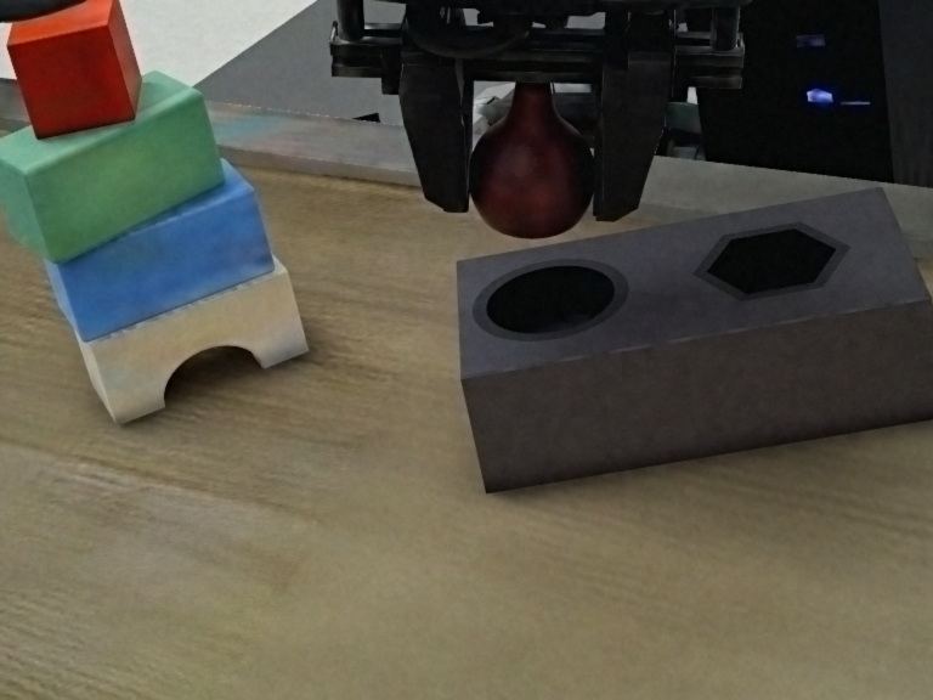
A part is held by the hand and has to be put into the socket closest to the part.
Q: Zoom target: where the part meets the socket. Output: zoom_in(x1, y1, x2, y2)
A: zoom_in(310, 20, 730, 440)
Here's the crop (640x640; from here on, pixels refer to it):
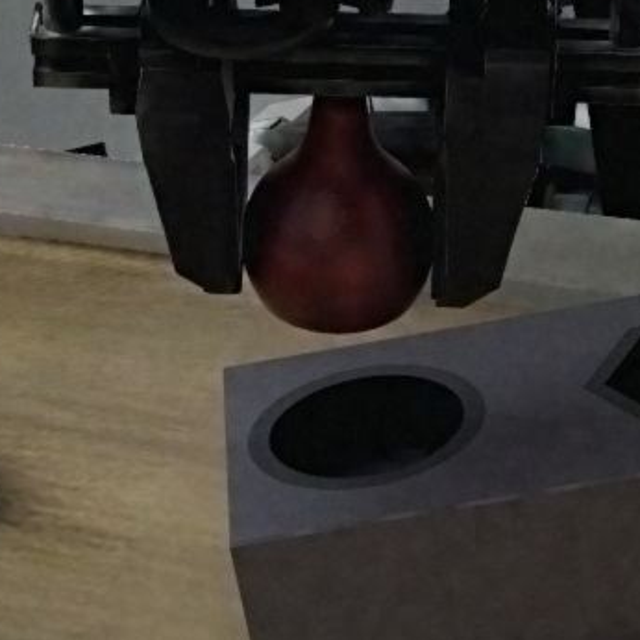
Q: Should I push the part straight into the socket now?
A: No. Tilt the part's back end 9° left and 11° to the far side, pivoting on its bottom. Shift the part 0.0030 m to the far side. Then slide it straight in.
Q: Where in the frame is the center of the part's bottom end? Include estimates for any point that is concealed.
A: (337, 283)
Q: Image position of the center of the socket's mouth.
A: (366, 425)
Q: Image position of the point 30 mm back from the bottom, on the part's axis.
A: (339, 136)
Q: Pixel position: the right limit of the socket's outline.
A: (463, 406)
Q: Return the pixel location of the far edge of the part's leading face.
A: (330, 231)
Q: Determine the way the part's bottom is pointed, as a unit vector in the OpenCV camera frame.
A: [0.01, 0.75, 0.66]
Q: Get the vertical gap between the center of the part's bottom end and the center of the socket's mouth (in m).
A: 0.0299 m
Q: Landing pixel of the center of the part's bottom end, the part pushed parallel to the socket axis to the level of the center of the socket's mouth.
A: (366, 433)
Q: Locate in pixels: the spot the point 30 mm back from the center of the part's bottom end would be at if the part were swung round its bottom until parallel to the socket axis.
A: (307, 122)
